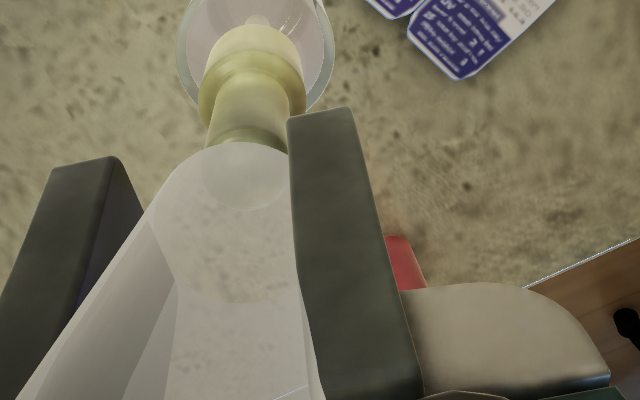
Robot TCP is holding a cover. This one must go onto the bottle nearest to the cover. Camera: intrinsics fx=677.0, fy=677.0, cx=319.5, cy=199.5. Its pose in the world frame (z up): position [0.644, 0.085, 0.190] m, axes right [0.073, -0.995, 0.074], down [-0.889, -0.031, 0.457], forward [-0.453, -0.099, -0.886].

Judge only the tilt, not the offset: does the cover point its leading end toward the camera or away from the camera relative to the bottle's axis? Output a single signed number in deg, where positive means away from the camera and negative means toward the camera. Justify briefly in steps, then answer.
If it were straight, the cover would be seen about 29° from end-on
It's seen about 22° from end-on
Its back end leans 29 - 22 = 7° toward the camera, so its leading end points away from the camera
=> 7
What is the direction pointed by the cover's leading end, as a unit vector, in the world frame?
[-0.14, -0.07, -0.99]
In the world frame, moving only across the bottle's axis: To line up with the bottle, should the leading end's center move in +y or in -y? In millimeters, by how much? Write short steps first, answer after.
Move right ≈ 0.3 mm, along [-0.03, -1.00, 0.00]
Move away from the camera ≈ -3.7 mm, along [-1.00, 0.03, 0.00]
y: 0.3 × -1.0 + -3.7 × 0.03 = -0.4 mm
=> -y, 0.4 mm
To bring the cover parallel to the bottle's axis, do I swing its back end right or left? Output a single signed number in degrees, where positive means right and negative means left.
4
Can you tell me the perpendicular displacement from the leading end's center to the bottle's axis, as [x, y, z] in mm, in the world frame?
[3.7, -0.4, 0.0]
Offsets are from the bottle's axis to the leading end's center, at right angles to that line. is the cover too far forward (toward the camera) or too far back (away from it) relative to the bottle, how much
too far back, 3.7 mm
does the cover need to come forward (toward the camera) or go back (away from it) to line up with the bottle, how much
forward, 3.7 mm
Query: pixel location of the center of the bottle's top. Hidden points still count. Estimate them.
[246, 172]
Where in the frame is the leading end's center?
[241, 225]
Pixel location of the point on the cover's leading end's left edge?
[153, 218]
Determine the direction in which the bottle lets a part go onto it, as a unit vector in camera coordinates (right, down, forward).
[-0.07, -0.46, 0.89]
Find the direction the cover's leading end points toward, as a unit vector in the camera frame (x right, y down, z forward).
[-0.01, -0.33, 0.95]
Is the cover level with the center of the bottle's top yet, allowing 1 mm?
No
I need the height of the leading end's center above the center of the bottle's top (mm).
7.5 mm
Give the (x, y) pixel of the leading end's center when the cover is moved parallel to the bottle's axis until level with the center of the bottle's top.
[242, 197]
